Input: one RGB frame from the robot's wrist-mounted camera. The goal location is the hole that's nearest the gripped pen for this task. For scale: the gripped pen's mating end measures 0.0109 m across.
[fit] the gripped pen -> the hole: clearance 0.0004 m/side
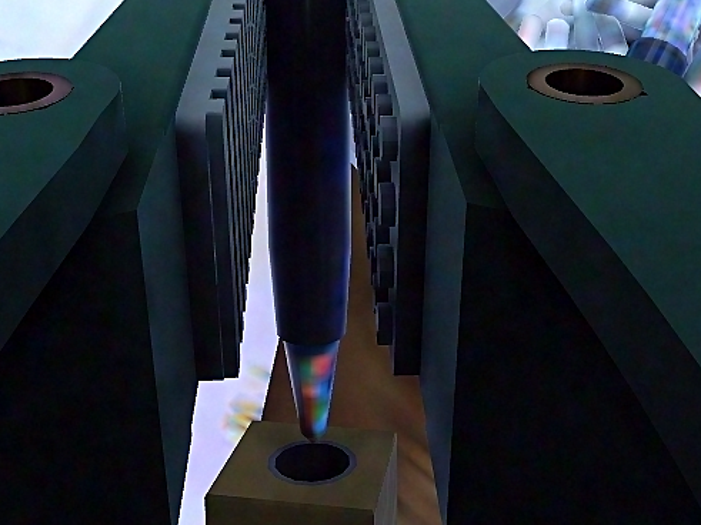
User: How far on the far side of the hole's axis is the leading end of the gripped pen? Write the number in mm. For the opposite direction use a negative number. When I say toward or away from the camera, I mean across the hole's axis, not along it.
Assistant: 1.7

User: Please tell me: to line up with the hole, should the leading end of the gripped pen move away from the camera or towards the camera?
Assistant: towards

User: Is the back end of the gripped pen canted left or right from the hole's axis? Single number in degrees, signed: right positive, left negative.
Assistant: 0

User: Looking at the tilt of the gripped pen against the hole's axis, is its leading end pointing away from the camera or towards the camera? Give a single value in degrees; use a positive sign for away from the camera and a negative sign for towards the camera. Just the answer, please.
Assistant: 4
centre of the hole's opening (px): [312, 461]
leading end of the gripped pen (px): [313, 440]
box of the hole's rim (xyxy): [275, 443, 349, 481]
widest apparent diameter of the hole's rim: 74 px
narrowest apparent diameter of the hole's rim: 38 px
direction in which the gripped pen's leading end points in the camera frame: [0.01, 0.97, 0.24]
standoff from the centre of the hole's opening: 2.5 mm
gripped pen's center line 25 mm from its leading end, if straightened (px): [309, 284]
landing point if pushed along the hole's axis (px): [313, 455]
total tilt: 4 degrees
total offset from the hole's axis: 1.7 mm
